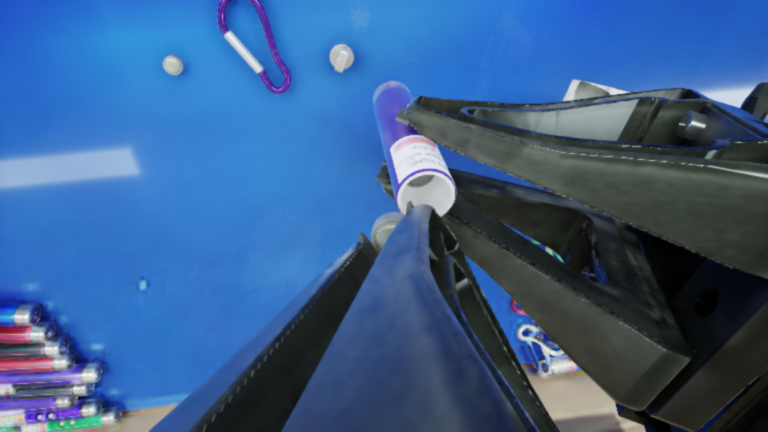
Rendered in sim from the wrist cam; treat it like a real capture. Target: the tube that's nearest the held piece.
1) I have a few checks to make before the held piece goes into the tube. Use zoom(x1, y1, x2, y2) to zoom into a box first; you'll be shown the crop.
zoom(280, 100, 490, 310)
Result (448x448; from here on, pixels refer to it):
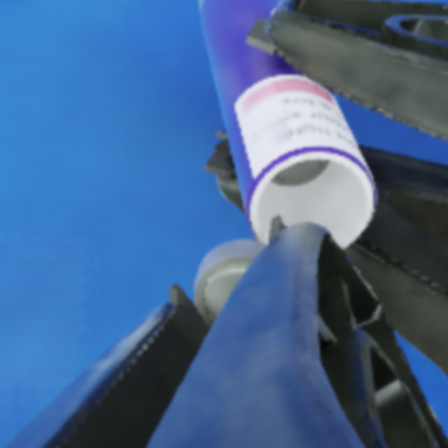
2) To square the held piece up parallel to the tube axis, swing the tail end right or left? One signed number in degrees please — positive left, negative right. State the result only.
-11
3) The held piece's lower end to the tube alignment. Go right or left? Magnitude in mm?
right, 8 mm
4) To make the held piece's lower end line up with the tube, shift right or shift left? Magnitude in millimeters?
right, 8 mm
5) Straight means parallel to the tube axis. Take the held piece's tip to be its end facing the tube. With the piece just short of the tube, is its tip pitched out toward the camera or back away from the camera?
Back away from the camera
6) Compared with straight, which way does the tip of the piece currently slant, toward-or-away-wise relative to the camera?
Away from the camera
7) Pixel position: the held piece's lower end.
(246, 282)
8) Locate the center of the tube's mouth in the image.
(311, 207)
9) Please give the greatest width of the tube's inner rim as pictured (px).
111 px
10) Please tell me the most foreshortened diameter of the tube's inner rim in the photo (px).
93 px
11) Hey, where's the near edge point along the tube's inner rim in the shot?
(299, 160)
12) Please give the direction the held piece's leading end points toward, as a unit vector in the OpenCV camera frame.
[0.11, -0.46, 0.88]
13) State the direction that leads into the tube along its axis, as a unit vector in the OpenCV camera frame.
[-0.11, -0.54, 0.84]
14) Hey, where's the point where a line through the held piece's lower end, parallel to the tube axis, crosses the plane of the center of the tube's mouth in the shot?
(232, 218)
